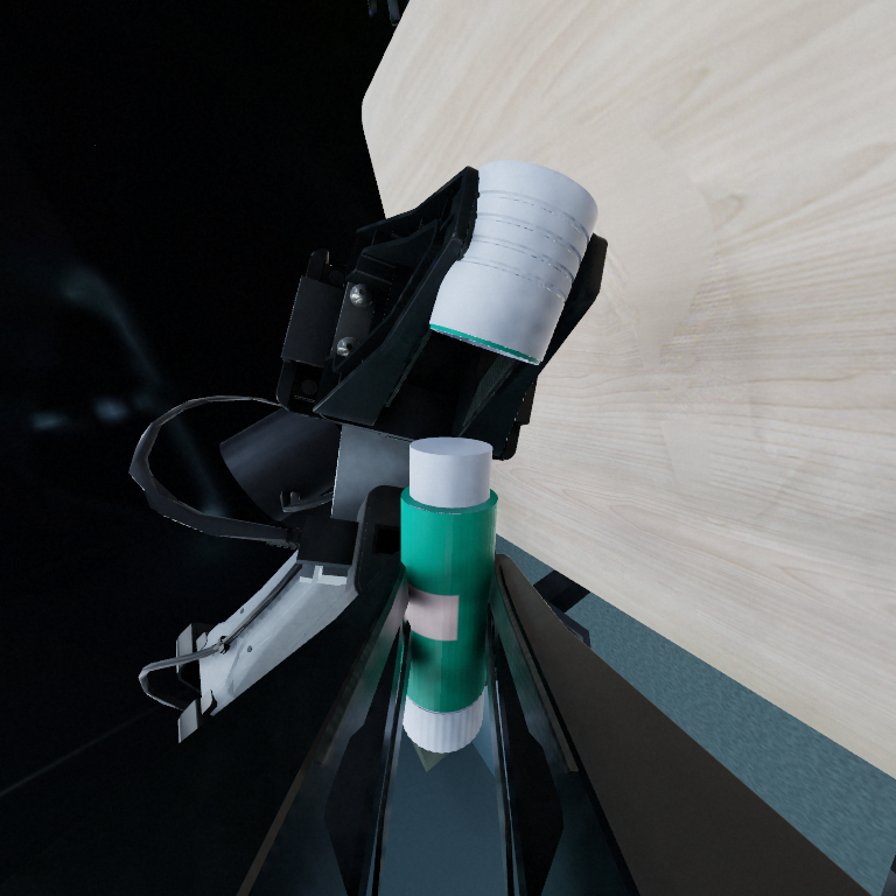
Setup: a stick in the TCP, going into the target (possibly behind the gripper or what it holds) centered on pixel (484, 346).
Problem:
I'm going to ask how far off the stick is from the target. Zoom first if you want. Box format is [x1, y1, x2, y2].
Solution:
[210, 280, 630, 700]
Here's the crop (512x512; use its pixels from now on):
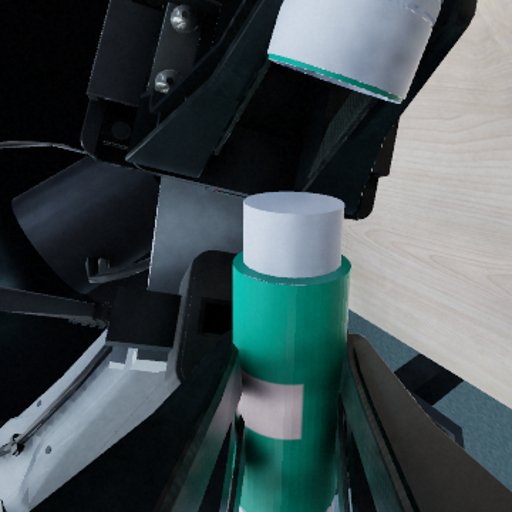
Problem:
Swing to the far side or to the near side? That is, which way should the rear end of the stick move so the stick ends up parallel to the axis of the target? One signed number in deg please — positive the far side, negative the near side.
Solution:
1
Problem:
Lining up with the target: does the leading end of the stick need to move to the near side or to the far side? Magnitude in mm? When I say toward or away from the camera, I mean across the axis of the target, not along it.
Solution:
Can't tell exactly from this view: probably between 26.0 mm to the near side and 4.0 mm to the far side. A closer look or another angle would help.
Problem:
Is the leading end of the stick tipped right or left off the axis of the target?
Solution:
Left
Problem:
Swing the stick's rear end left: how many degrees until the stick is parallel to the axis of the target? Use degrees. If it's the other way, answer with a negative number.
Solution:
17
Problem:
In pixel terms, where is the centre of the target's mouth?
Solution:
[334, 81]
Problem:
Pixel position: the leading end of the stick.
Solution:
[294, 201]
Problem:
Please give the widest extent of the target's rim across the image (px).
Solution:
123
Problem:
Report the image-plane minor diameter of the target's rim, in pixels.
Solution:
4
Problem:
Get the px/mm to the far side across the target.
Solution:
0.2
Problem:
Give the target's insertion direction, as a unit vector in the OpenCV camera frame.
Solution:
[0.31, -0.91, -0.26]
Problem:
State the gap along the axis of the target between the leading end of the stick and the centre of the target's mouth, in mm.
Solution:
23.9
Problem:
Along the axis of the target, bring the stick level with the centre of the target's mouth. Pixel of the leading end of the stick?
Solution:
[335, 82]
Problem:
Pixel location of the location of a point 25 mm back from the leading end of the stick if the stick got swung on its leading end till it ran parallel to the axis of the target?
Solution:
[257, 309]
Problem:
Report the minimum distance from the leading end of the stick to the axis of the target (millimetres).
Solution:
4.6
